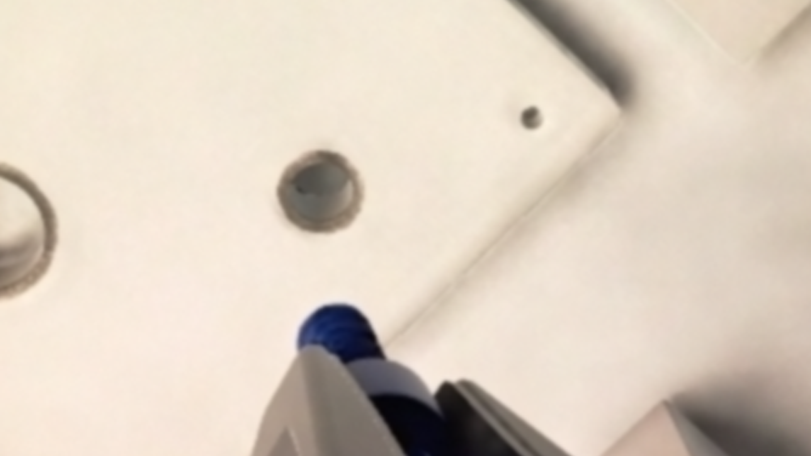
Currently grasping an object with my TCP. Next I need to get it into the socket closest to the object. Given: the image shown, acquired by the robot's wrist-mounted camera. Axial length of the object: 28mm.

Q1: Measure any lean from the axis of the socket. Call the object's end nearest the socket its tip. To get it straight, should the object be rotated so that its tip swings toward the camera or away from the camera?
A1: Toward the camera

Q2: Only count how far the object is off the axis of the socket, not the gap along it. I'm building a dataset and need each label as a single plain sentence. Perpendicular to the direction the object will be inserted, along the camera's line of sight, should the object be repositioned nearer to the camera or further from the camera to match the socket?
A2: It should be repositioned further from the camera.

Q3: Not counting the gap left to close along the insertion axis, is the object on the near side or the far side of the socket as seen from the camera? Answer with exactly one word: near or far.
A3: near

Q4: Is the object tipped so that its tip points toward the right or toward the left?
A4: Its tip points toward the left.

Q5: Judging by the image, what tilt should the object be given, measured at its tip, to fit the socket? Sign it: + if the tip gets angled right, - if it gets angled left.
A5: 7°

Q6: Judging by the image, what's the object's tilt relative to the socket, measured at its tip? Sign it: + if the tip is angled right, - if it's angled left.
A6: -7°
